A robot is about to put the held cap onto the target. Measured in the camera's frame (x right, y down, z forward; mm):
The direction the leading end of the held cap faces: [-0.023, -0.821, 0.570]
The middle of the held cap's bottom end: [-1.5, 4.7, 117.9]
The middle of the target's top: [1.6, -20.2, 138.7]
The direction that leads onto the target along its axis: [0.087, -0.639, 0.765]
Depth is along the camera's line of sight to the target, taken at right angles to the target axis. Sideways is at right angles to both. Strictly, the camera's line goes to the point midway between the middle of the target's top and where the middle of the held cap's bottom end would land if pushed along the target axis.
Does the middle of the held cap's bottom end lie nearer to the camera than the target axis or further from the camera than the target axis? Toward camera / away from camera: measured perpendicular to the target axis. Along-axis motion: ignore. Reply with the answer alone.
further
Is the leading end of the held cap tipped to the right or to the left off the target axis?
left
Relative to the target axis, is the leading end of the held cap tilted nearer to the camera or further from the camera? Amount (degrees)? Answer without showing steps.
nearer, 15°
